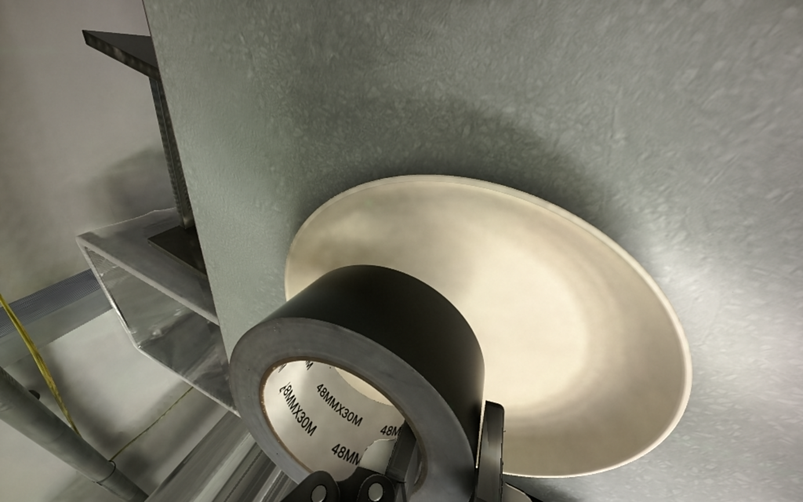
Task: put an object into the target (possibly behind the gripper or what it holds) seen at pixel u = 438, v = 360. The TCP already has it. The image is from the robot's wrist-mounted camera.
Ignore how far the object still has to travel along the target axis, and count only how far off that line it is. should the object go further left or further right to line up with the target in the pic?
further right
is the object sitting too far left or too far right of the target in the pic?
too far left
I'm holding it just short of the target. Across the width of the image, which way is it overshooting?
To the left.
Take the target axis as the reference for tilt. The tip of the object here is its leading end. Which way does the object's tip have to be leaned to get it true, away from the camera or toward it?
Toward
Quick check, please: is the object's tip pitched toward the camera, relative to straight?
No
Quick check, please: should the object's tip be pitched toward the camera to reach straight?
Yes
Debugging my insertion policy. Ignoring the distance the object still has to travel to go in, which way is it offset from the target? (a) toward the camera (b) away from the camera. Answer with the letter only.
a
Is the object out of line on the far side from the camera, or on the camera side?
On the camera side, 15.6 mm.
